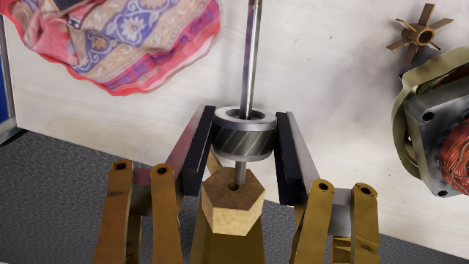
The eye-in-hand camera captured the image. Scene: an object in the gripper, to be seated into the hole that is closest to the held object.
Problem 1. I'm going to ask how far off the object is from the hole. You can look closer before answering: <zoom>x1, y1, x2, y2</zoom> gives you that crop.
<zoom>180, 130, 280, 230</zoom>
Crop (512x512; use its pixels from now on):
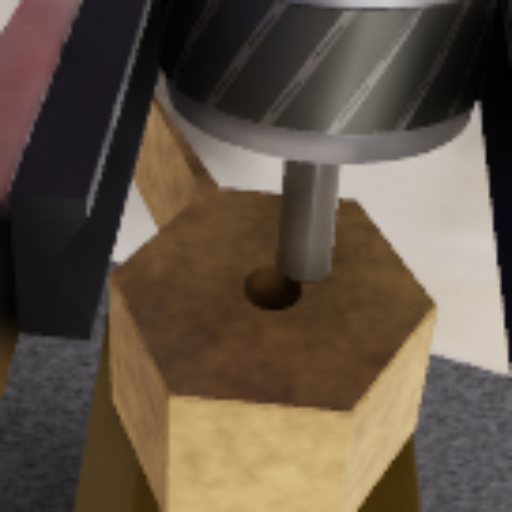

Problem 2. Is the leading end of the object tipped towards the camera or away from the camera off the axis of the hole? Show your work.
If it were straight, the object would be seen about 44° from end-on
It's seen about 58° from end-on
Its tail end leans 58 - 44 = 14° away from the camera, so its leading end points towards the camera
Final answer: Towards

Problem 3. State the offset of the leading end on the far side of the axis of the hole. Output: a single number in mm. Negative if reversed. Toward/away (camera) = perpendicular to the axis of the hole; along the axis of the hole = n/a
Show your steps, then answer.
Leading end at [302, 270], hole at [272, 288]
Gap along the axis ≈ 3.8 mm
Pushed straight in, it lands at [301, 287]
Its miss has a component of 3.0 px away from the camera
Scale that way ≈ 4.96 px/mm
Offset = 3.0 / 4.96 = 0.6 mm
Final answer: 0.6
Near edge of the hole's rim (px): [270, 310]
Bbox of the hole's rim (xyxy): [243, 266, 302, 310]
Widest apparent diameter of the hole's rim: 59 px
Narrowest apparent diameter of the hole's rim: 44 px
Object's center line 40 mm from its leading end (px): [325, 19]
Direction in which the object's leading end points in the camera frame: [-0.07, 0.94, 0.34]
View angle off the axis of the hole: 43 degrees
